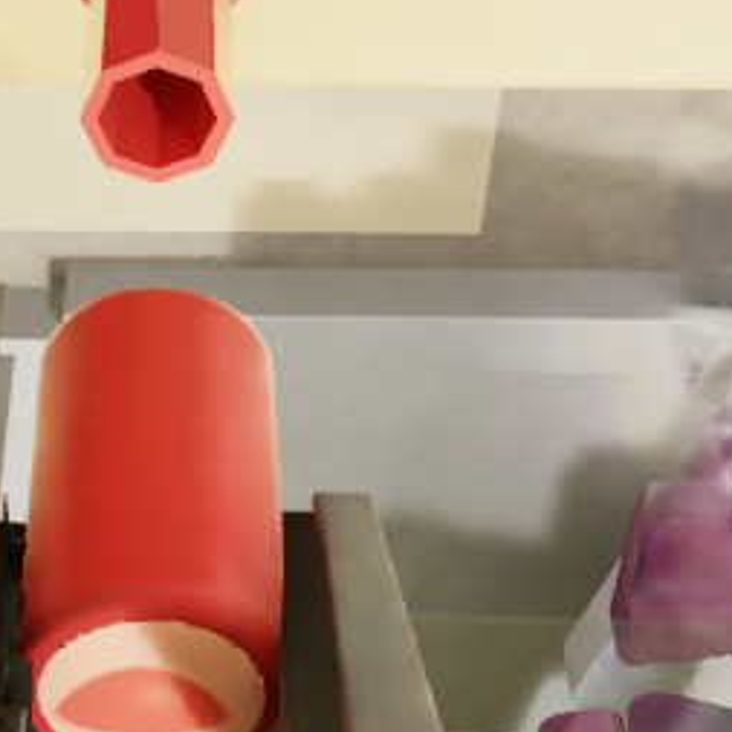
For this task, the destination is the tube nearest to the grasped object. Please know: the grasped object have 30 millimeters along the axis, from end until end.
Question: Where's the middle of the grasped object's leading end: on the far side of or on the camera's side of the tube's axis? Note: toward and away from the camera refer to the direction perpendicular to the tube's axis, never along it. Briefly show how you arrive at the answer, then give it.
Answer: Leading end at (155, 374), tube at (156, 119)
Gap along the axis ≈ 28.9 mm
Pushed straight on, it lands at (159, 155)
Its miss has a component of 35.2 px away from the camera
Scale that way ≈ 10.08 px/mm
Offset = 35.2 / 10.08 = 3.5 mm
Answer: far side
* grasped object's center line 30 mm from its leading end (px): (150, 695)
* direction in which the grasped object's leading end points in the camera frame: [0.08, -0.66, 0.75]
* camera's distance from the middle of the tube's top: 15.8 cm
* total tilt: 1°
